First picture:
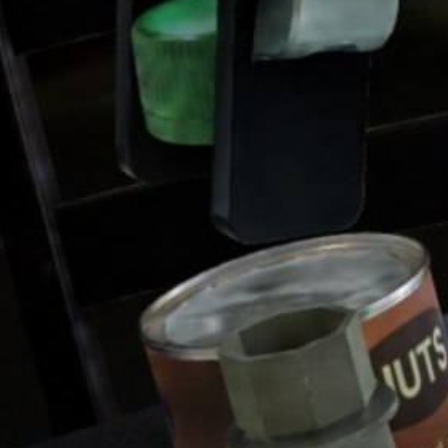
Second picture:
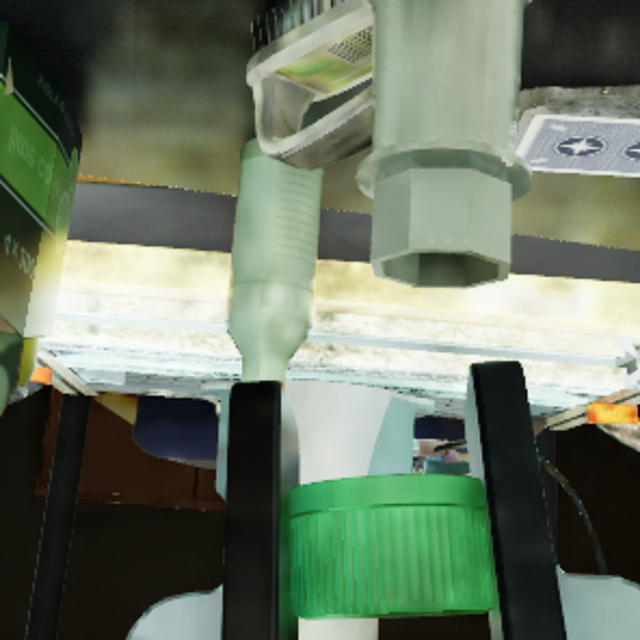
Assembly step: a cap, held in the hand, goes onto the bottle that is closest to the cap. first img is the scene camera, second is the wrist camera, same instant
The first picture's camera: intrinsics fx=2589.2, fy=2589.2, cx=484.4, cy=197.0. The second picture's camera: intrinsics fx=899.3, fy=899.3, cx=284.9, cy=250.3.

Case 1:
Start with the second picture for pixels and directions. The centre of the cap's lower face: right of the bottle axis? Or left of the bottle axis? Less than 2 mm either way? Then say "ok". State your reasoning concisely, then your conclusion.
Leading end at x=384, y=487, bottle at x=440, y=270
Gap along the axis ≈ 31.6 mm
Pushed straight on, it lands at x=394, y=260
Its miss has a component of 45.5 px left
Scale that way ≈ 6.98 px/mm
Offset = 45.5 / 6.98 = 6.5 mm
Answer: Left
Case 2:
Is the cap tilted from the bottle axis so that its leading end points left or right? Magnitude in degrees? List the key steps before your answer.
Leading end at x=384, y=487
10 mm back along its center line: x=390, y=567
If it were straight, that would be at x=381, y=567
The difference has a component of 9.6 px right
At about 7.82 px/mm, that's 9.6 / 7.82 = 1.2 mm
Its tail end leans asin(1.2 / 10) = 7° that way, so its leading end points left
Answer: Left, 7 degrees
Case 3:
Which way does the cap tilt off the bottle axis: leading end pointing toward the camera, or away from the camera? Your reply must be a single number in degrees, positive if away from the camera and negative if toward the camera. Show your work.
If it were straight, the cap would be seen about 87° from end-on
It's seen about 83° from end-on
Its tail end leans 87 - 83 = 4° toward the camera, so its leading end points away from the camera
Answer: 4
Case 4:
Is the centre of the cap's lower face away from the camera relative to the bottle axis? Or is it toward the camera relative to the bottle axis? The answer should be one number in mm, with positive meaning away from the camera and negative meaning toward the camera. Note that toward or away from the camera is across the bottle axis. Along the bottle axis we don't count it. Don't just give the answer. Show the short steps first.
The second picture: leading end at x=384, y=487, bottle at x=440, y=270
The first picture: leading end at x=236, y=114, bottle at x=287, y=331
Let g be the gap along the axis, d the offset away from the second picture's camera, and s the offset to the right in the second picture
s ≈ -6.5 mm
In the second picture it looks 29.1 mm out along the axis: 0.96 g + 0.28 d + 0.01 s = 29.1
In the first picture it looks 1.2 mm across the axis (right is positive): -0.91 d + 0.41 s = 1.2
Solving: g = 31.6 mm, d = -4.2 mm
Answer: -4.2
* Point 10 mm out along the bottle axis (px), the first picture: x=269, y=268
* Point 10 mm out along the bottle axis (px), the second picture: x=438, y=337
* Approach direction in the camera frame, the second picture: [0.08, -0.95, 0.30]
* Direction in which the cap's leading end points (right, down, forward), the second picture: [-0.04, -0.93, 0.37]
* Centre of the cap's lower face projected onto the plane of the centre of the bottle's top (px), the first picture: x=290, y=313
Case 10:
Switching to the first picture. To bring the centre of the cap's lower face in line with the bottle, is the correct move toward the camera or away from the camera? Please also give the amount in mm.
Toward, 7.7 mm
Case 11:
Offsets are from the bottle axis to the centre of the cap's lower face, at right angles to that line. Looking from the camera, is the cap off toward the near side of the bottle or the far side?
Far side
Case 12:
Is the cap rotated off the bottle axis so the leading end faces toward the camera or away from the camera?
Away
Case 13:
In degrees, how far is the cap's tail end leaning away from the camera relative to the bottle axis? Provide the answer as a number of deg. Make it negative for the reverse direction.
-5
